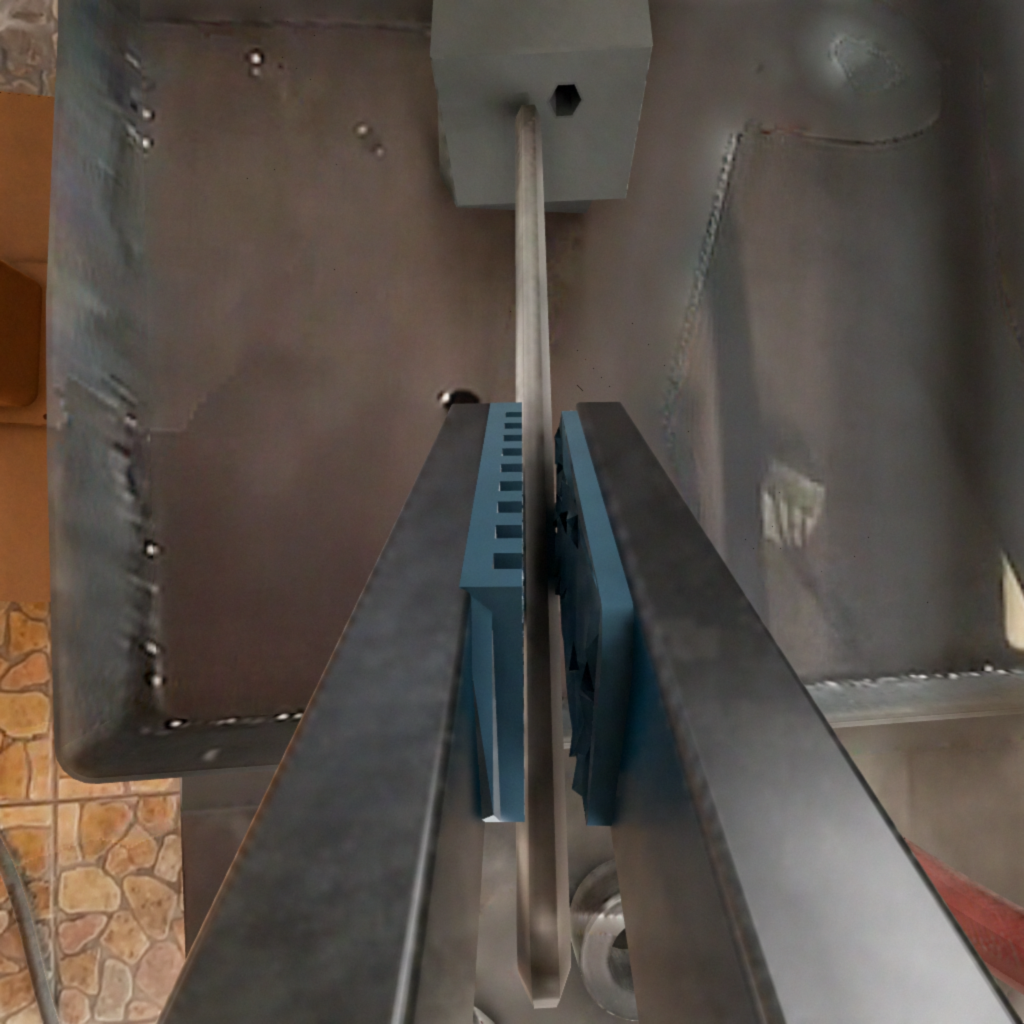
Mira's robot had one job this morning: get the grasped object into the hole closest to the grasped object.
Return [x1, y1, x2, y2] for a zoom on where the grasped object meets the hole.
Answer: [440, 70, 600, 230]
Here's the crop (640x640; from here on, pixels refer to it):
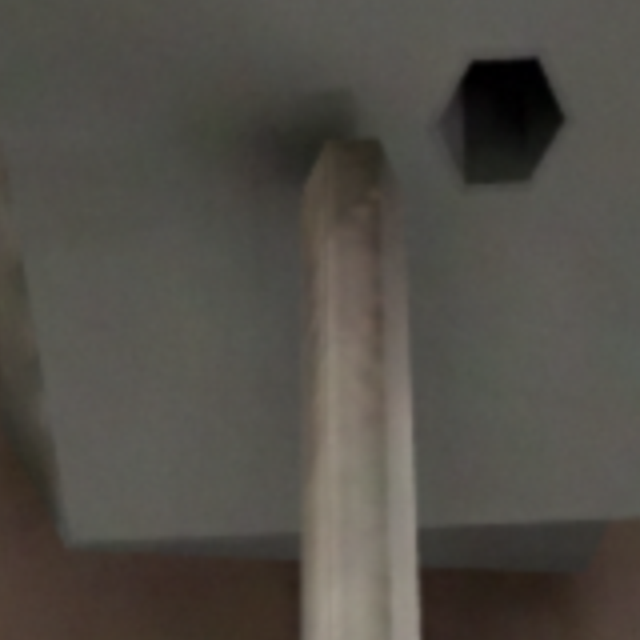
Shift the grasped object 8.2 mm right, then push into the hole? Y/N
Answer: No. Tilt the grasped object's tail end 9° to the far side, pivoting on its leading end. Then make that move, and push it straight in.
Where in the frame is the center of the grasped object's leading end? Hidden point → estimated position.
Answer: [352, 191]
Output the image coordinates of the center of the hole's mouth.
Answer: [500, 122]
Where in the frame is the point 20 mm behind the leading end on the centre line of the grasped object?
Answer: [356, 417]
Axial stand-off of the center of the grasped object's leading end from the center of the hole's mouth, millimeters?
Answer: 4.1 mm
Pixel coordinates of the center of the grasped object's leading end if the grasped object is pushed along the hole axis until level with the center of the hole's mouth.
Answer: [351, 136]
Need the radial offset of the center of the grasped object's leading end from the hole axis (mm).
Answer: 8.2 mm
